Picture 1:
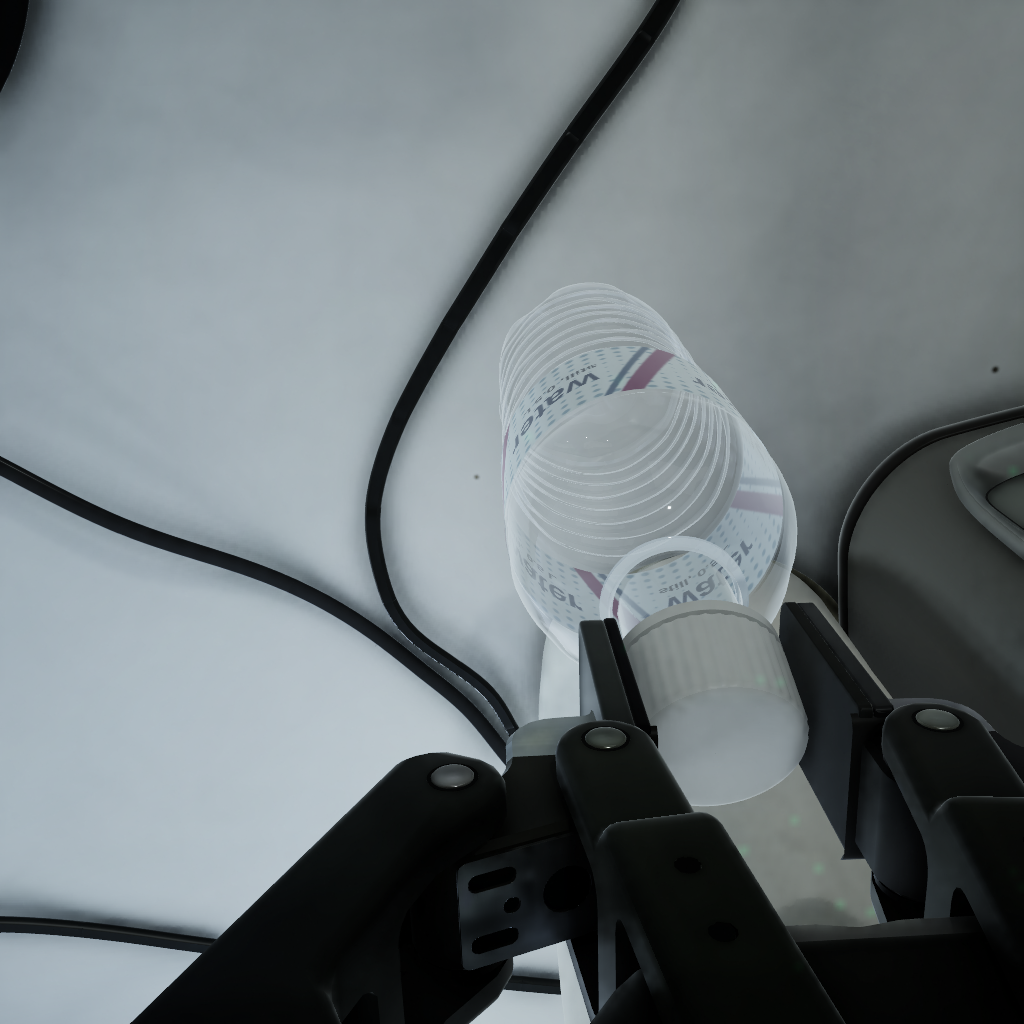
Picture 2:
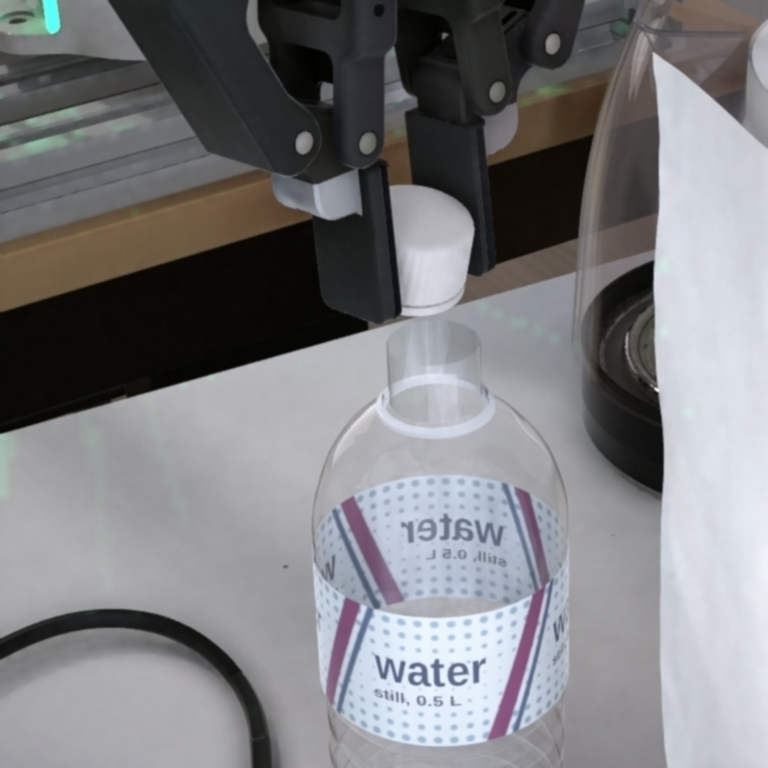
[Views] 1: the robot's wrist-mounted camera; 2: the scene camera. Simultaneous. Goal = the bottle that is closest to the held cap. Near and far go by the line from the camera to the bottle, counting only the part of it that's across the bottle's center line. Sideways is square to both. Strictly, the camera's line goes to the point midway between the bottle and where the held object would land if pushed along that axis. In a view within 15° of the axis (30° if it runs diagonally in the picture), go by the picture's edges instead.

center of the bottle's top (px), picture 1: (690, 650)
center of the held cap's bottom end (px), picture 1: (696, 664)
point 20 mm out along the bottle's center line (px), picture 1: (713, 714)
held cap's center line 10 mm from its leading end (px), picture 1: (708, 710)
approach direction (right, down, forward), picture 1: [-0.03, -0.39, 0.92]
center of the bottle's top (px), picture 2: (433, 342)
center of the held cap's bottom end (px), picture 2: (405, 279)
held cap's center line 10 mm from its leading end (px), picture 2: (411, 245)
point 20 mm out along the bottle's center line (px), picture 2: (430, 266)
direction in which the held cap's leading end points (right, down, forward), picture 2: [-0.13, 0.76, 0.63]
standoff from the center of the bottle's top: 15.1 mm
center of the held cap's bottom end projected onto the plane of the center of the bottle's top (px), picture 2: (408, 336)
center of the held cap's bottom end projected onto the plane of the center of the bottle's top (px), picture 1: (679, 619)
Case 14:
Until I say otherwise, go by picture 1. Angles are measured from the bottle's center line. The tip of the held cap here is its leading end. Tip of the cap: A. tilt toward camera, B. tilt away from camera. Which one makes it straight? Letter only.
B
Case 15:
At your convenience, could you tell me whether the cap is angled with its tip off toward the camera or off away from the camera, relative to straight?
Toward
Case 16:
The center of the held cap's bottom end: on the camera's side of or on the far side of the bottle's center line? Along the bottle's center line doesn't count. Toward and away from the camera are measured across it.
camera's side
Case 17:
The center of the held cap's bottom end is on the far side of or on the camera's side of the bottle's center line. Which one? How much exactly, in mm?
6.7 mm to the camera's side
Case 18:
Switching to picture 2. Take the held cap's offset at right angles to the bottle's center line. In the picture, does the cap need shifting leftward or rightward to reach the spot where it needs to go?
It needs shifting rightward.
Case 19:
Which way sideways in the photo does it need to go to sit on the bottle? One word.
right
